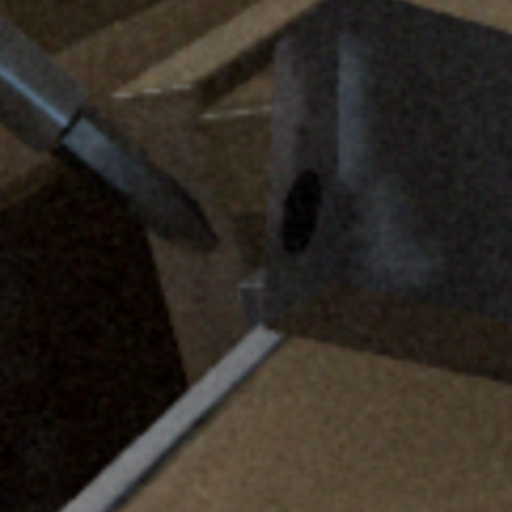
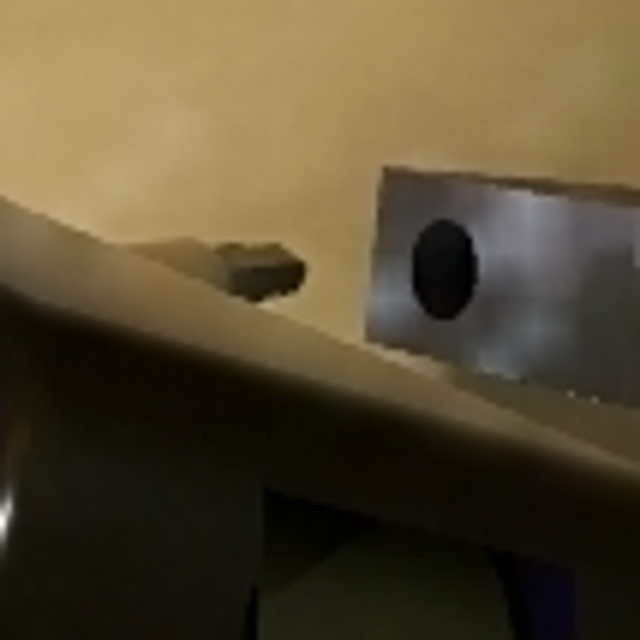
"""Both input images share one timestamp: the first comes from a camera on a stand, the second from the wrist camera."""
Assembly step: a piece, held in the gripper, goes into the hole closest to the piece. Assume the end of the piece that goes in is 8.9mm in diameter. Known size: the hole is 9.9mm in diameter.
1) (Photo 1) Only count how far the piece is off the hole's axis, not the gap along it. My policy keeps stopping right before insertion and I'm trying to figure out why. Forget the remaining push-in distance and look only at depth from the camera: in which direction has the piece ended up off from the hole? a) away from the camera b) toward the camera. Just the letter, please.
b

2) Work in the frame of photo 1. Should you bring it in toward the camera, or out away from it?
Out away from it

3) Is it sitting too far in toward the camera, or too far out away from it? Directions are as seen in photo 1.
Too far in toward the camera

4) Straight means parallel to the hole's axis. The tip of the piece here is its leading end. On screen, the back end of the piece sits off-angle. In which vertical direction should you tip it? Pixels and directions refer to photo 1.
Down

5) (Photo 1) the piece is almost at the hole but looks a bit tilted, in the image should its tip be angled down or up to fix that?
its tip should be angled up.

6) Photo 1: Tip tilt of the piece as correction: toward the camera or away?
As correction, the tip should be tilted 8° away from the camera.

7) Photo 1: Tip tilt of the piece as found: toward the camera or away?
As found, the tip is tilted 8° toward the camera.

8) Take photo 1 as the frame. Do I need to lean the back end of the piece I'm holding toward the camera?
Yes.

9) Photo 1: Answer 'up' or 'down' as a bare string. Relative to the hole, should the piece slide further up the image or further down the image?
up
